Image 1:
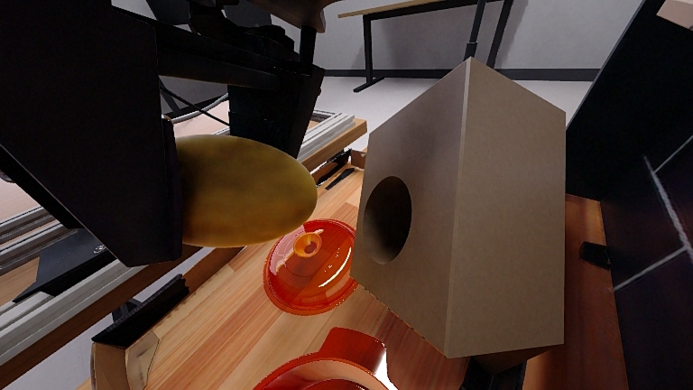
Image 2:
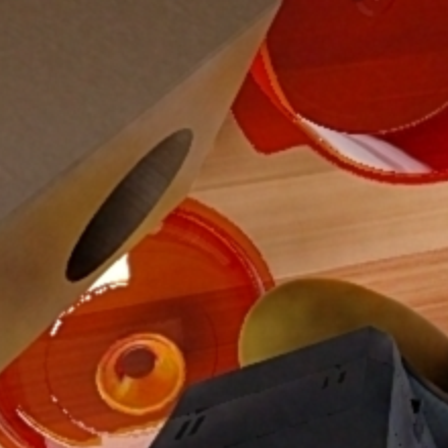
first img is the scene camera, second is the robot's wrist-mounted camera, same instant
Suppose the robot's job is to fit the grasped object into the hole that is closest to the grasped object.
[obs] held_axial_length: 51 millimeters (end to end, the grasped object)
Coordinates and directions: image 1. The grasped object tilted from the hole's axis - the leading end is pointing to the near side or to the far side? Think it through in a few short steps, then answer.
Leading end at (317, 197)
30 mm back along its center line: (218, 191)
If it were straight, that would be at (216, 179)
The difference has a component of 3.1 px to the far side
At about 0.88 px/mm, that's 3.1 / 0.88 = 3.5 mm
Its back end leans asin(3.5 / 30) = 7° that way, so its leading end points to the near side
Final answer: near side
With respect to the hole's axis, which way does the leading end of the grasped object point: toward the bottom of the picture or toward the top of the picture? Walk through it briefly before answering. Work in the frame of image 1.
Leading end at (317, 197)
30 mm back along its center line: (218, 191)
If it were straight, that would be at (216, 179)
The difference has a component of 12.0 px toward the bottom of the picture
At about 3.38 px/mm, that's 12.0 / 3.38 = 3.6 mm
Its back end leans asin(3.6 / 30) = 7° that way, so its leading end points toward the top of the picture
Final answer: up
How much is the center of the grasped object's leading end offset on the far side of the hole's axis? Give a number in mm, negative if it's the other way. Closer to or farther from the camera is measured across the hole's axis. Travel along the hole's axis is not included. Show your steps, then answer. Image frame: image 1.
Image 1: leading end at (317, 197), hole at (382, 218)
Image 2: leading end at (253, 305), hole at (130, 206)
Let g be the gap along the axis, d the offset away from image 1's camera, and s the offset downward in image 1
s ≈ -3.4 mm
In image 1 it looks 22.6 mm out along the axis: 0.86 g + 0.52 d + 0.01 s = 22.6
In image 2 it looks 0.3 mm across the axis (down is positive): 0.66 d - 0.75 s = 0.3
Solving: g = 28.4 mm, d = -3.4 mm
Final answer: -3.4
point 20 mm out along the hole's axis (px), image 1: (335, 210)
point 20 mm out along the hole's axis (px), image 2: (218, 275)
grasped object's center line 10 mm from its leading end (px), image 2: (299, 340)
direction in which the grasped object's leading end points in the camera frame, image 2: [-0.78, -0.61, -0.10]
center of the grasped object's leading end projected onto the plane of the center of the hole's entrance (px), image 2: (124, 204)
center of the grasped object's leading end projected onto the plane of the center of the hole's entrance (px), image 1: (388, 210)
